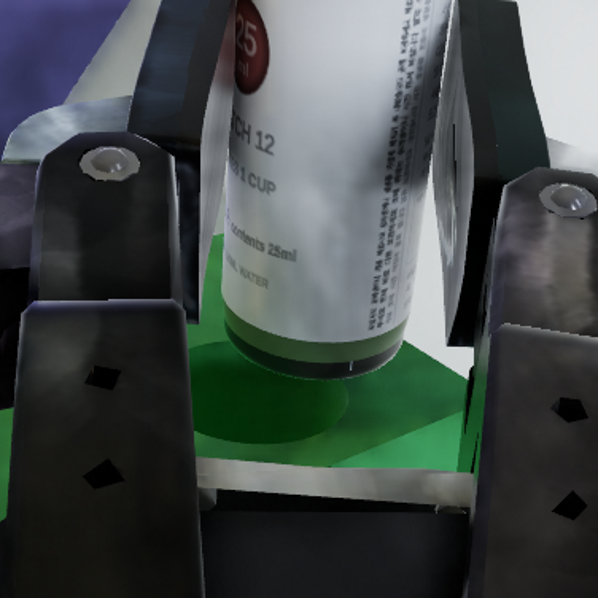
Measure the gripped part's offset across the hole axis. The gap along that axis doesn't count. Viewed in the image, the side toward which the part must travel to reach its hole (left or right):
Left

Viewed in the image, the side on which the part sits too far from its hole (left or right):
Right

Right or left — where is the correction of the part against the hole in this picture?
Left

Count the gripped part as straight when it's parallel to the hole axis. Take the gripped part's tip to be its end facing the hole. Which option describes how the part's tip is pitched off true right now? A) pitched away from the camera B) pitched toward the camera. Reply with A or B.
A

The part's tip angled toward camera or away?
away

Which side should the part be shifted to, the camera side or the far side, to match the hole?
The camera side, 1 mm.
